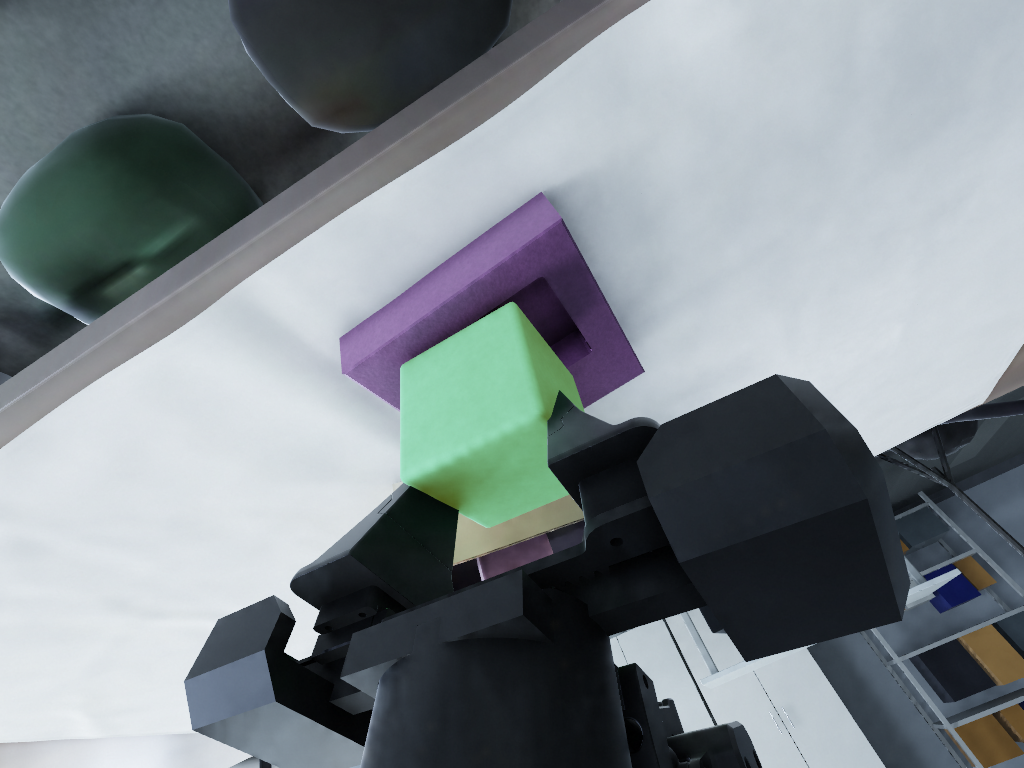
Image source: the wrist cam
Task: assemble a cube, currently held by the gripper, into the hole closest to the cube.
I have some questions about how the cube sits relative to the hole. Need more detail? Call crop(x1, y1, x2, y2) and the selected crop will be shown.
crop(250, 210, 620, 580)
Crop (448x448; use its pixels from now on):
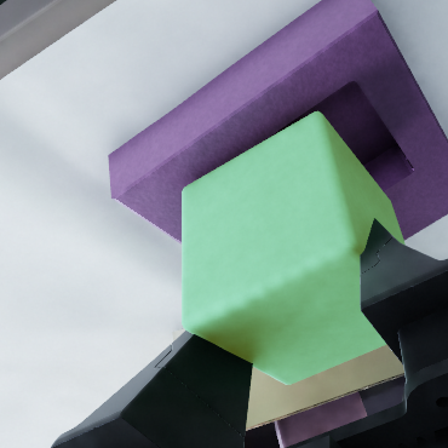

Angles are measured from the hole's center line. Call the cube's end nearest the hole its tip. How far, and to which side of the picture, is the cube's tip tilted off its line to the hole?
8° to the right

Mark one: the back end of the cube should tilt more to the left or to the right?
right

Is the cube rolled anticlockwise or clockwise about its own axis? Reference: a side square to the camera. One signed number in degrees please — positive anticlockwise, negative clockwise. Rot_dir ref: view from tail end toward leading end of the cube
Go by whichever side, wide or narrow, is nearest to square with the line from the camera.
+26

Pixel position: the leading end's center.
[291, 193]

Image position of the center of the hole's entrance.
[323, 172]

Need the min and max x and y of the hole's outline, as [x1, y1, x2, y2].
[216, 78, 415, 244]

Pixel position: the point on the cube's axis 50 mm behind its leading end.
[310, 302]

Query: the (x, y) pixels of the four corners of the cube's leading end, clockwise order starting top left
[180, 187], [318, 107], [390, 200], [271, 260]

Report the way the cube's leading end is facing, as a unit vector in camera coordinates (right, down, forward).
[-0.16, -0.74, 0.66]

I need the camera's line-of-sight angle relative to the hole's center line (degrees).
46 degrees

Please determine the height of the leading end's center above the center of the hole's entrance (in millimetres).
7.7 mm

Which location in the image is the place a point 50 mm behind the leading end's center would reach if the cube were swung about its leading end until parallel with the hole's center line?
[331, 296]

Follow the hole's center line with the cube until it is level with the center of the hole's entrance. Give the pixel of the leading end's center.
[286, 180]
